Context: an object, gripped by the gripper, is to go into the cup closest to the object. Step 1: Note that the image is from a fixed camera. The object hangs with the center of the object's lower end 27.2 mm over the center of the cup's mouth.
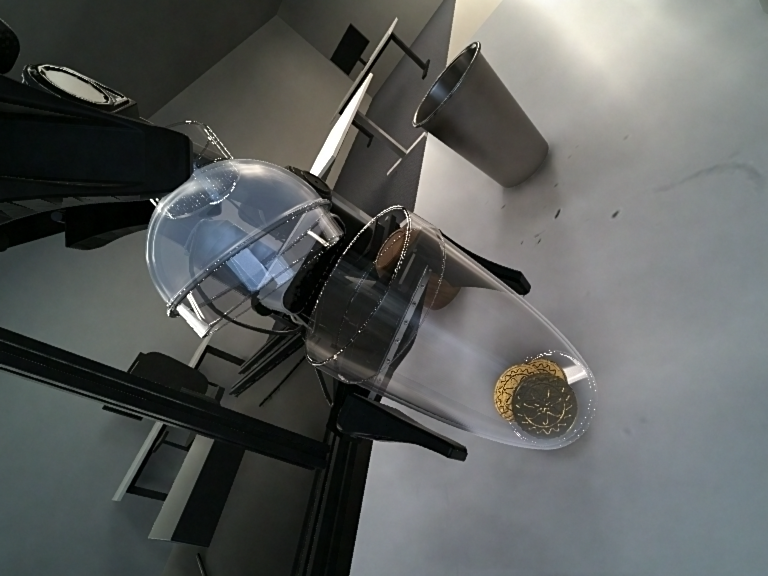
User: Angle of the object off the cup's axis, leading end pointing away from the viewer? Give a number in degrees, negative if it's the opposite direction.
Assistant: -13
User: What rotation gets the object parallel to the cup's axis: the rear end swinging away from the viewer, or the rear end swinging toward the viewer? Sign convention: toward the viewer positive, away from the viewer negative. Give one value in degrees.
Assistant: 13
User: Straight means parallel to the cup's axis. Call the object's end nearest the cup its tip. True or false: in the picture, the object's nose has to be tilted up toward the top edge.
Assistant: True
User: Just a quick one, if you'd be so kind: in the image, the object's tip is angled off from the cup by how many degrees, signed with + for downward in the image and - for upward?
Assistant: +23°
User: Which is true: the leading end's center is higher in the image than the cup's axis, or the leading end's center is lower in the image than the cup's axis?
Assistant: lower
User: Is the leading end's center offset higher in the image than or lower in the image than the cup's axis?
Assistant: lower
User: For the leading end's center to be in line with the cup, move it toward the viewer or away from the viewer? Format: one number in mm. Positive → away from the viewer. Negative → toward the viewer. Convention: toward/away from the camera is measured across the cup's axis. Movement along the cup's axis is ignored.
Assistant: -11.4
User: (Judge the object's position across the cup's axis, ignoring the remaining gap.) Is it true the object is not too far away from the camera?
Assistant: No
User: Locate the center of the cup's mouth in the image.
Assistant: [351, 281]
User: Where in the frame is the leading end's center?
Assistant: [277, 284]
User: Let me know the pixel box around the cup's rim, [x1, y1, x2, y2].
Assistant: [305, 209, 407, 361]
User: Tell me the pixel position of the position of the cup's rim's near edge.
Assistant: [384, 292]
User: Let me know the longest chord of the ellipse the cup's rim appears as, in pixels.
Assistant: 174
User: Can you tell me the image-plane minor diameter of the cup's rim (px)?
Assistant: 55
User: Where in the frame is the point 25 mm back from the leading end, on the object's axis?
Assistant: [243, 241]
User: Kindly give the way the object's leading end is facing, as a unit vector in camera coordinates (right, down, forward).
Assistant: [0.60, 0.79, 0.14]
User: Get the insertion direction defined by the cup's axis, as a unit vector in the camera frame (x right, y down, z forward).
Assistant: [0.79, 0.48, 0.39]
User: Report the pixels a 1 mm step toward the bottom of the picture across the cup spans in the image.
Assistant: 2.1
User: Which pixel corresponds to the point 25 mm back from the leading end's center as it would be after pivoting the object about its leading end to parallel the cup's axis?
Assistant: [226, 256]
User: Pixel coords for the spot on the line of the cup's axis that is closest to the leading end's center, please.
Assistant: [301, 251]
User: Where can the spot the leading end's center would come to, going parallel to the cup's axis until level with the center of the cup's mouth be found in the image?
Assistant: [326, 310]
